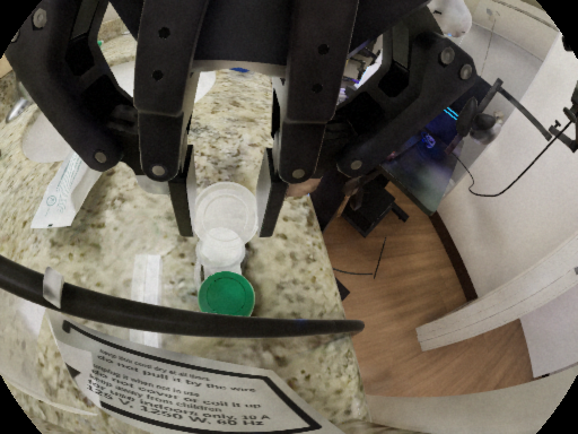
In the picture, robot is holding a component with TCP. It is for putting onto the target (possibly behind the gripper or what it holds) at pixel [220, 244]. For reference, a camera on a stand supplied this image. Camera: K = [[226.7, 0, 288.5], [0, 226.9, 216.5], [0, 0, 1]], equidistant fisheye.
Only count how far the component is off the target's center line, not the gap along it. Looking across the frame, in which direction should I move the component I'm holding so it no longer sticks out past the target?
To the left.
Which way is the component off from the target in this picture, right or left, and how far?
Right, 3 mm
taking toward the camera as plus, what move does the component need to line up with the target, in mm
-5 mm
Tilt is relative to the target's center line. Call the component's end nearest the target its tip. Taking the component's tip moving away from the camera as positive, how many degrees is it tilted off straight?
20.8°
